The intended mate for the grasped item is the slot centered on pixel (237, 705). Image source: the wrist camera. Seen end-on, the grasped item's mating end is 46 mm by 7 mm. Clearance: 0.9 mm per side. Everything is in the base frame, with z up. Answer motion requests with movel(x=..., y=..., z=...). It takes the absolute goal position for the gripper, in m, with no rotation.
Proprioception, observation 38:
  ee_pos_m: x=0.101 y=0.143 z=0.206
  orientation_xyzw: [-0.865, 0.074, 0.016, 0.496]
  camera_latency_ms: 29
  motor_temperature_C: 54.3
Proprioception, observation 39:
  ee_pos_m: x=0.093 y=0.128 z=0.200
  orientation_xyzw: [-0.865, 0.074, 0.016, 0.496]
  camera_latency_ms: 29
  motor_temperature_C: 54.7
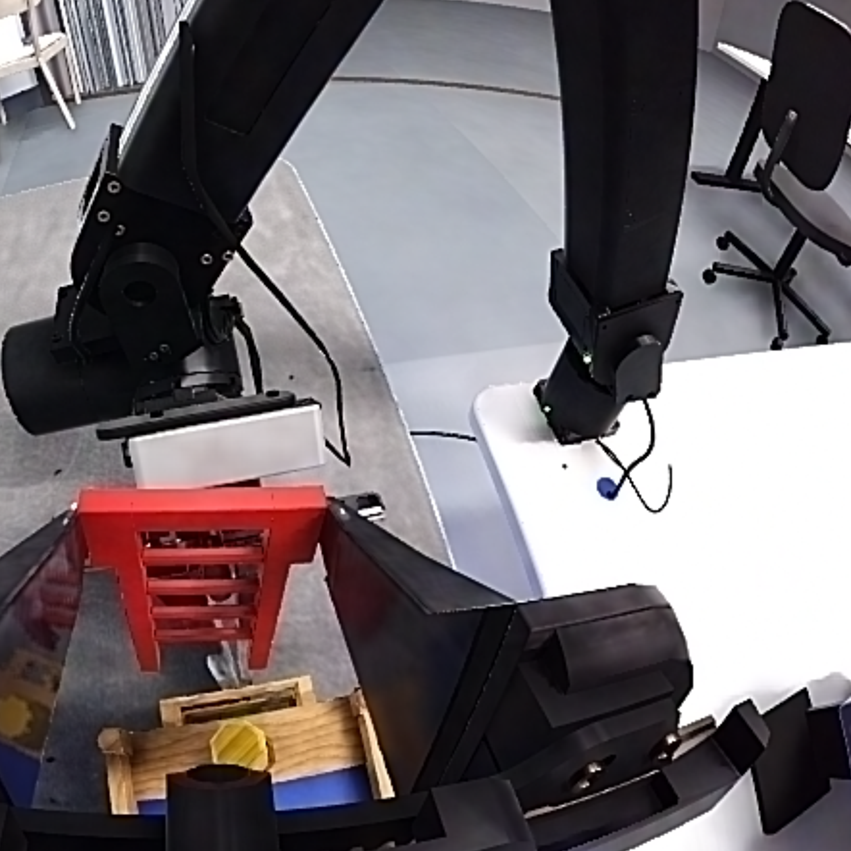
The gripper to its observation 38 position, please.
movel(x=0.101, y=0.143, z=0.206)
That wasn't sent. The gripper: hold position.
movel(x=0.093, y=0.128, z=0.200)
